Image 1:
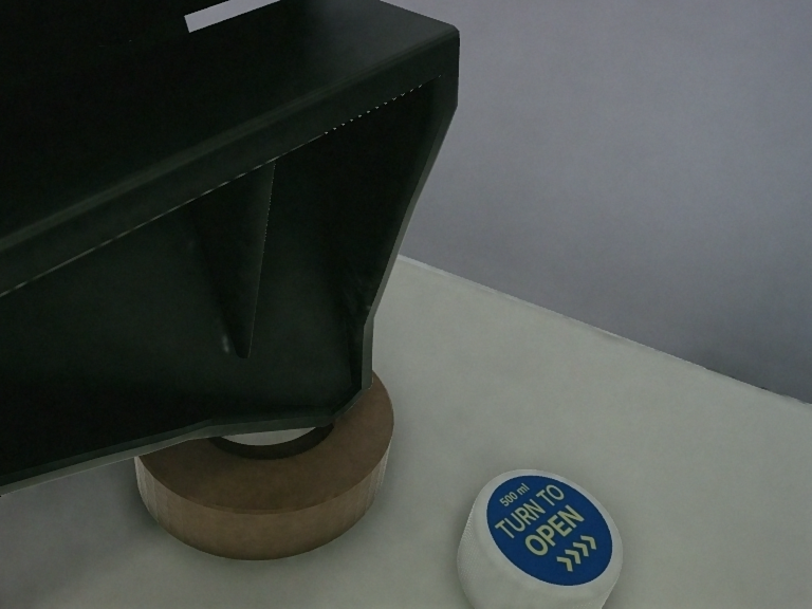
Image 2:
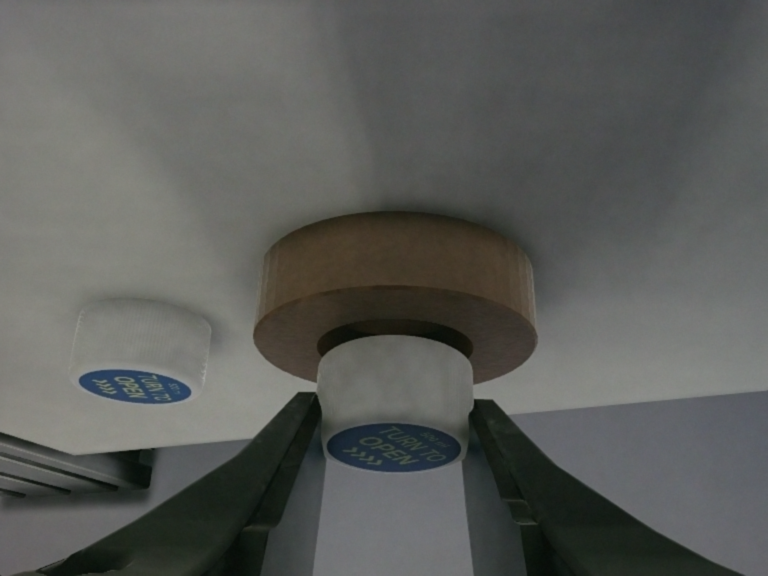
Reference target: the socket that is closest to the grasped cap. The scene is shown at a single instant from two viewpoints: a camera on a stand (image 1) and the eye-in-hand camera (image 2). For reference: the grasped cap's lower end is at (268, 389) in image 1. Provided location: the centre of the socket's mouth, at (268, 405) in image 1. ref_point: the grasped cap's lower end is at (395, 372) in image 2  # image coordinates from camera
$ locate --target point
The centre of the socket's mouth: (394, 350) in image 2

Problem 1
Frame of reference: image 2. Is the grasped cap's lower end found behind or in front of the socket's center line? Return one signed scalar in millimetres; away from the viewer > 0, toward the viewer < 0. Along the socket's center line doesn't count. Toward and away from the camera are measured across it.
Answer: -0.2
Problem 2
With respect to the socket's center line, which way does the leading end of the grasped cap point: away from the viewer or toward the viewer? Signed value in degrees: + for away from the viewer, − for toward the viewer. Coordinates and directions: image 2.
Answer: 7
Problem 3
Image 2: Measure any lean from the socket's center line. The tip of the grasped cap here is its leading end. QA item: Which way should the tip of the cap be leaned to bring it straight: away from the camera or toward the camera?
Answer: The tip should be leaned 7° toward the camera.
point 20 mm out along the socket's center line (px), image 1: (271, 333)
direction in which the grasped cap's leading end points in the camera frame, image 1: [-0.07, 0.77, 0.63]
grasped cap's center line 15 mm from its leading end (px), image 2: (393, 444)
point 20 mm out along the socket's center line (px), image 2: (393, 449)
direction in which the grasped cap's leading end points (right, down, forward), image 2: [0.02, -0.84, 0.55]
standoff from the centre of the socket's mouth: 4.7 mm
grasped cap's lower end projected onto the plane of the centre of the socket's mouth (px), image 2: (395, 349)
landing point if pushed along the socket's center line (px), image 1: (267, 405)
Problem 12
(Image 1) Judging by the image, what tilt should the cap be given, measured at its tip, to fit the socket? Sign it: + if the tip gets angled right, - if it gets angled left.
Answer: -5°
